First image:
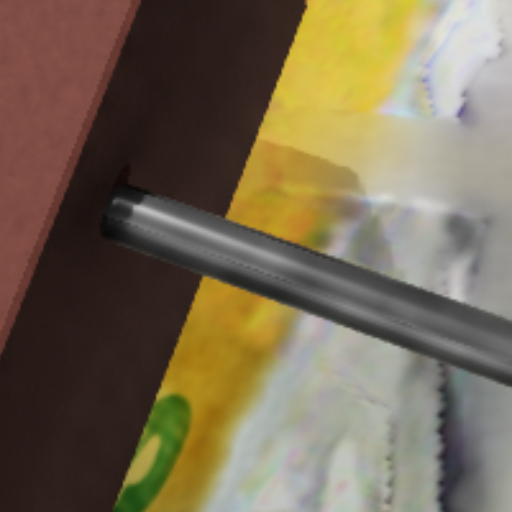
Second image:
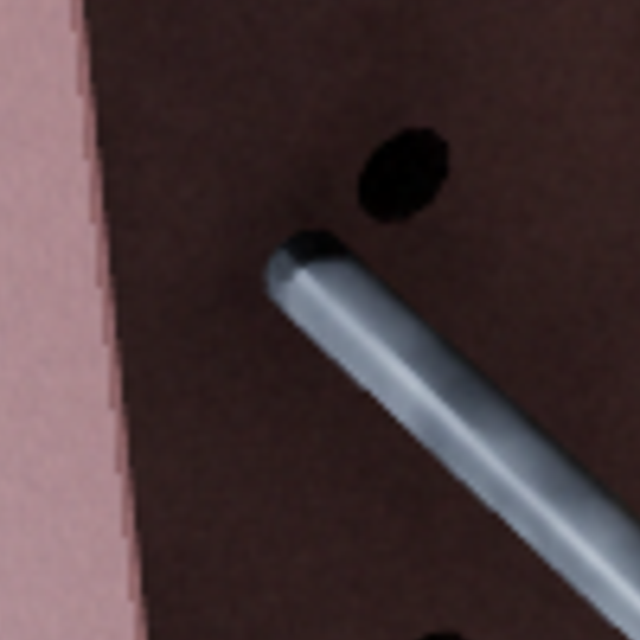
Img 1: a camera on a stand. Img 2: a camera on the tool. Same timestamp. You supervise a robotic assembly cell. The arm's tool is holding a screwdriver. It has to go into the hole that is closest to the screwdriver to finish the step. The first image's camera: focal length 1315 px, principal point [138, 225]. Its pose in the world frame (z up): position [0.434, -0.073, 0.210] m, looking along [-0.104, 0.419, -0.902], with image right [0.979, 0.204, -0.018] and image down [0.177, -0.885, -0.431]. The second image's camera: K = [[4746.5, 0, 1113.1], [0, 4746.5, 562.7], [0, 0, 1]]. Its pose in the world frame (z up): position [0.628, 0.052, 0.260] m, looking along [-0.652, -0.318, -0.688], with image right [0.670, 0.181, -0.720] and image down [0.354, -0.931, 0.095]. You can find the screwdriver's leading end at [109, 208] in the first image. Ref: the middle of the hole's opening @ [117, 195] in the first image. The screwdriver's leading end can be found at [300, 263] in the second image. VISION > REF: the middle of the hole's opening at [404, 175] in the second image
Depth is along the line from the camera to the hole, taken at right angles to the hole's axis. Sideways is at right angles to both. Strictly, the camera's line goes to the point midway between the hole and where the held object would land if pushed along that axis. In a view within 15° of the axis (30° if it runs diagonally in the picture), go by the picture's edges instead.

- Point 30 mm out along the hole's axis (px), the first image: [429, 311]
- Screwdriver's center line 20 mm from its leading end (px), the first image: [329, 288]
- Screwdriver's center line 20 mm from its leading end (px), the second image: [494, 444]
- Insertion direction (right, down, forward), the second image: [-0.62, -0.53, 0.58]
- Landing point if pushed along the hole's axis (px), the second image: [286, 251]
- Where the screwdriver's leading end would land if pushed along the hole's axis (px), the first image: [94, 203]

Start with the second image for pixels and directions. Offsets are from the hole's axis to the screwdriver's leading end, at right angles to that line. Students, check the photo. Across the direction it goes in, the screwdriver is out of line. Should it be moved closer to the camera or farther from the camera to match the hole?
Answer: Farther

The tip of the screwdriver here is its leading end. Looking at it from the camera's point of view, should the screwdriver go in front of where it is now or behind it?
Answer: behind

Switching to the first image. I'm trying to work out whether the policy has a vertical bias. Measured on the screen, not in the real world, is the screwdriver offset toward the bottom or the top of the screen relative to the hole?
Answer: Bottom

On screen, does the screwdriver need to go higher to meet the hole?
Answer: Yes
